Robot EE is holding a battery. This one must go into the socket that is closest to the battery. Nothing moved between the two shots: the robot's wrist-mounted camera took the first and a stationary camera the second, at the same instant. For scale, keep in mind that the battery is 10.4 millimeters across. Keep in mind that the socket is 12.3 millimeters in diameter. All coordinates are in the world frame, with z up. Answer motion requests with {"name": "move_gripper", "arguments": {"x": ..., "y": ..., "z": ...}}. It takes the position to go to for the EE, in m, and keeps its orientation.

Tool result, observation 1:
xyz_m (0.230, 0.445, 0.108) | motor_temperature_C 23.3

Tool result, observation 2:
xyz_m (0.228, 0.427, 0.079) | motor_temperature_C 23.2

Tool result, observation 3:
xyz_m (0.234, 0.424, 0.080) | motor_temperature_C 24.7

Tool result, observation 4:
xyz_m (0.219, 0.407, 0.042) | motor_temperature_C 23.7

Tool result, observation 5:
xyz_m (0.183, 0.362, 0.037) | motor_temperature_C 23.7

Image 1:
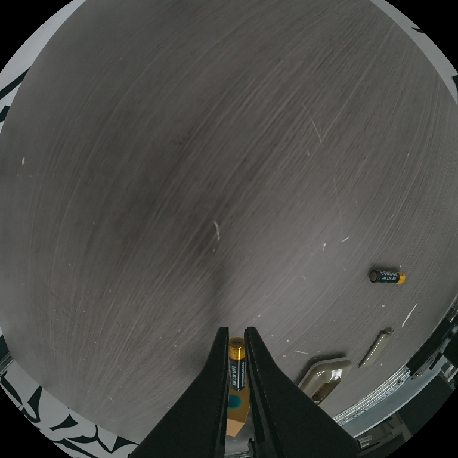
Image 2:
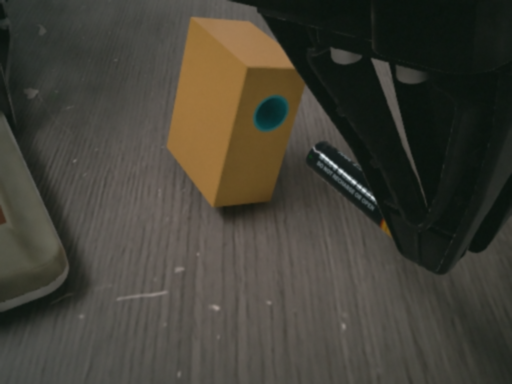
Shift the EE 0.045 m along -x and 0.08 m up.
{"name": "move_gripper", "arguments": {"x": 0.138, "y": 0.362, "z": 0.117}}
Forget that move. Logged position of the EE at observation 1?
(0.230, 0.445, 0.108)
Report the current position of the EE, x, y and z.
(0.183, 0.362, 0.037)
